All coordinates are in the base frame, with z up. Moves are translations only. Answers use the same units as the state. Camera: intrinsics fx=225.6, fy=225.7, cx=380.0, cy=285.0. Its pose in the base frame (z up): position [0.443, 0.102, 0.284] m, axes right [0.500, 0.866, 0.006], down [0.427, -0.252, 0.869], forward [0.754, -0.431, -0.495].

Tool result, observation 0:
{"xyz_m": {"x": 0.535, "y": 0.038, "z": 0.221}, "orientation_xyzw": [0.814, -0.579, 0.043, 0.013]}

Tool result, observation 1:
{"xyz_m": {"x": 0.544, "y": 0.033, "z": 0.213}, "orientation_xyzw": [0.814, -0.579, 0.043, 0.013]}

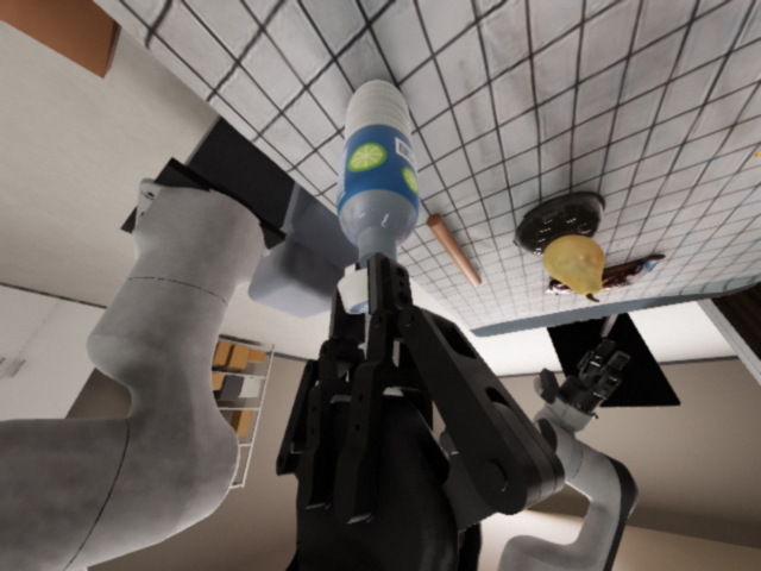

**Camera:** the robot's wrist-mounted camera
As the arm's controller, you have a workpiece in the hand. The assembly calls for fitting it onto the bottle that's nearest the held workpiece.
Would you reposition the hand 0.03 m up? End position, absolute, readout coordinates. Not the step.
{"x": 0.544, "y": 0.033, "z": 0.243}
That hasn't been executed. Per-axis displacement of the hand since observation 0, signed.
{"x": 0.009, "y": -0.005, "z": -0.008}
